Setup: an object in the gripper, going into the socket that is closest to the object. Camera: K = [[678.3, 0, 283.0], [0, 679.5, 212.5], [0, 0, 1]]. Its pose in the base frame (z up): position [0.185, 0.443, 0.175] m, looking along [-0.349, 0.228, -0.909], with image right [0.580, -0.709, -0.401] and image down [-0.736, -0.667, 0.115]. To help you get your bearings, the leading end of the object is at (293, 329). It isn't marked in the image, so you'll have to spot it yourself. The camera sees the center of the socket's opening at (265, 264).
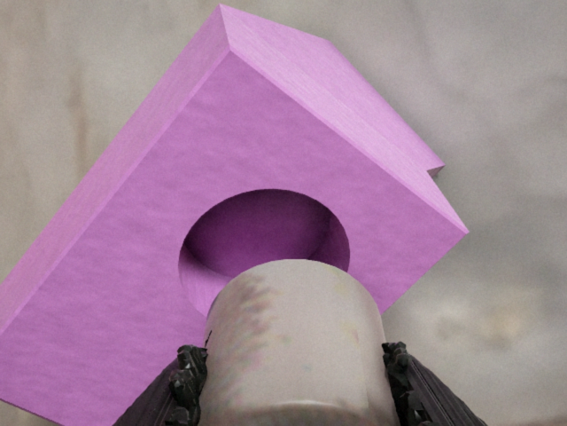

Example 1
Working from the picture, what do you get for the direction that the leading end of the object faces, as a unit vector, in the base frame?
[0.06, 0.54, -0.84]
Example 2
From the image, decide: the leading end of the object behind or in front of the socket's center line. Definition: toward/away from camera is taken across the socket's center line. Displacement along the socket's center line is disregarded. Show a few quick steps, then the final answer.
Leading end at (293, 329), socket at (265, 264)
Gap along the axis ≈ 20.7 mm
Pushed straight in, it lands at (276, 255)
Its miss has a component of 6.4 px toward the viewer
Scale that way ≈ 4.43 px/mm
Offset = 6.4 / 4.43 = 1.4 mm
Final answer: in front
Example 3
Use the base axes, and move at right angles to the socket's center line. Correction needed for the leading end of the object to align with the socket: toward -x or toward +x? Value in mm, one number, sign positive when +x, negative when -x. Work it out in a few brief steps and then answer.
Move to the right ≈ -2.3 mm, along [0.71, -0.54, -0.45]
Move away from the viewer ≈ 1.4 mm, along [-0.70, -0.56, -0.45]
x: -2.3 × 0.71 + 1.4 × -0.7 = -2.6 mm
Final answer: -2.6
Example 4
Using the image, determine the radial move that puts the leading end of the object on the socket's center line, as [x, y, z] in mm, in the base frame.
[-2.6, 0.4, 0.4]
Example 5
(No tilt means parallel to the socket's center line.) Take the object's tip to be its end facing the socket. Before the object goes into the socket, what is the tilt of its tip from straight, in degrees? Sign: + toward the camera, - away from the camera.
-2°
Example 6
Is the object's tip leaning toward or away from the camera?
It's leaning away from the camera.
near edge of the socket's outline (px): (248, 191)
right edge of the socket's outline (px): (349, 246)
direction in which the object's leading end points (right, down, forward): [-0.01, -0.50, 0.87]
